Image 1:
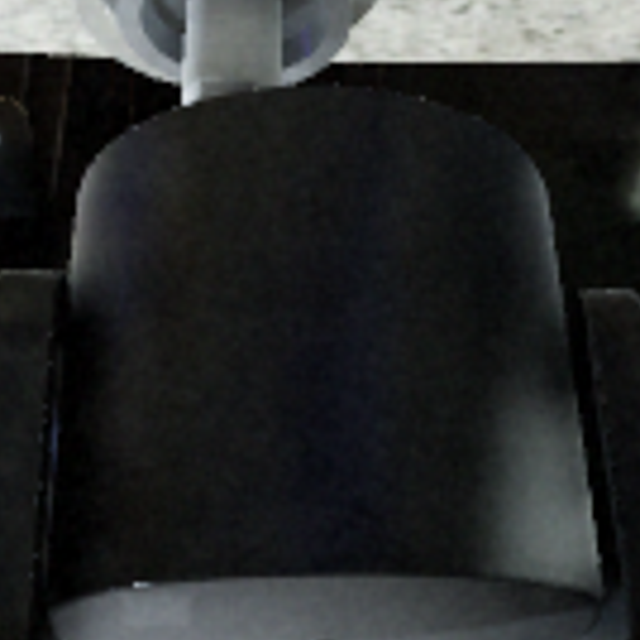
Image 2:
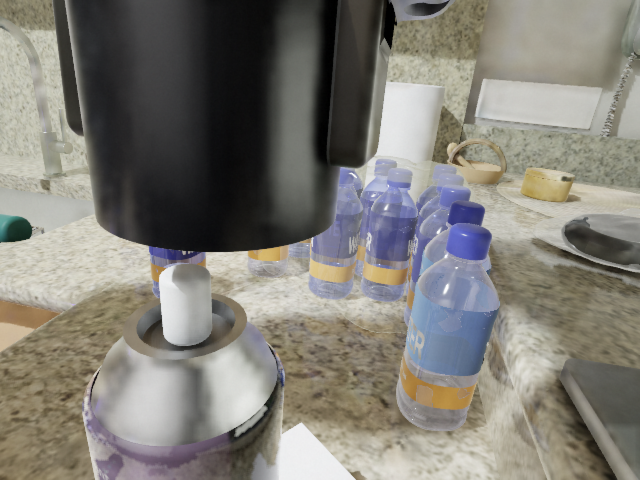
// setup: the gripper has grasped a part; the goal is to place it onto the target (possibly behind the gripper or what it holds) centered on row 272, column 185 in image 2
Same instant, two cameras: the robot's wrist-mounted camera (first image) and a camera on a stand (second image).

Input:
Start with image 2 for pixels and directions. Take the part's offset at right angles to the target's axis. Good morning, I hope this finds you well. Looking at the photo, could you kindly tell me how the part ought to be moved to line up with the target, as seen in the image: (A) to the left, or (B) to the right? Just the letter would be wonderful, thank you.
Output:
A
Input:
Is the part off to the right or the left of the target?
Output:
It's off to the right.
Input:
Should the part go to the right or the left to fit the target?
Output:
It should go to the left.
